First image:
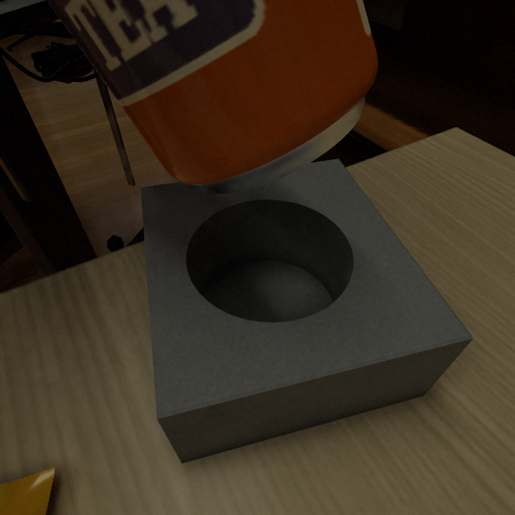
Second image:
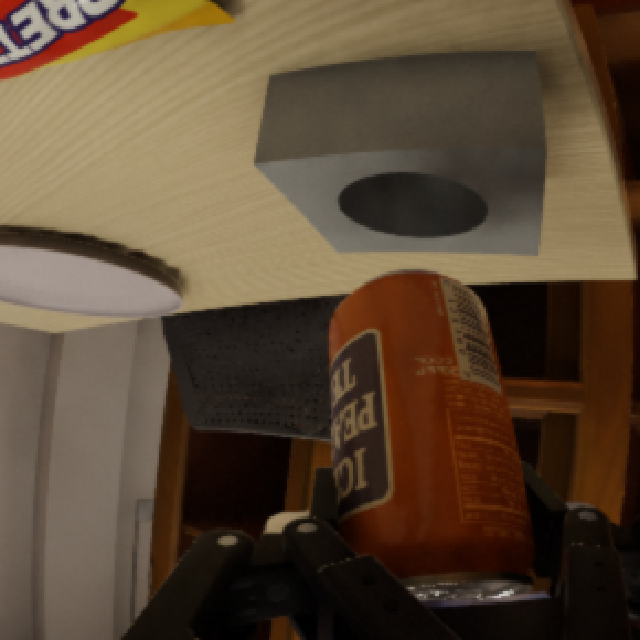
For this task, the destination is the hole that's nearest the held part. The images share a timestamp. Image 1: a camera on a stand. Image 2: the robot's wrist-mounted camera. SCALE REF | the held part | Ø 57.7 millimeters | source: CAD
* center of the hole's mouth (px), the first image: (269, 251)
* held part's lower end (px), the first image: (277, 142)
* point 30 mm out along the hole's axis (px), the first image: (272, 180)
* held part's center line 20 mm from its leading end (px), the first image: (242, 67)
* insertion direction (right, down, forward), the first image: [-0.01, 0.68, 0.73]
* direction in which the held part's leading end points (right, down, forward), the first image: [0.45, 0.71, 0.54]
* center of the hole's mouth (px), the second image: (412, 208)
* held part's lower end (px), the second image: (405, 312)
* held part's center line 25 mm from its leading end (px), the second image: (413, 367)
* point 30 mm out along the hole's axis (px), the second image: (408, 280)
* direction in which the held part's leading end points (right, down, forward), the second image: [0.00, -0.87, 0.50]
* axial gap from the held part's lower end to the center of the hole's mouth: 42.5 mm
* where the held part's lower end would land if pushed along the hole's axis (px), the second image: (412, 209)
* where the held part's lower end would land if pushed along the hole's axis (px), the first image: (272, 251)

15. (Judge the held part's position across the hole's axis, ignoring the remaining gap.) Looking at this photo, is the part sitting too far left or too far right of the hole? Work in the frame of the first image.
It's sitting too far right.

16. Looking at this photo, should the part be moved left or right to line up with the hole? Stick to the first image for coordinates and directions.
It should be moved left.

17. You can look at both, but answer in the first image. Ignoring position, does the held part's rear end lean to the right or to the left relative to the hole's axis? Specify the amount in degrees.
left, 28°

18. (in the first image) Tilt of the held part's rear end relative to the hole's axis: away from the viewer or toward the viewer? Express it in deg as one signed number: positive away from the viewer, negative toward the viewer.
8
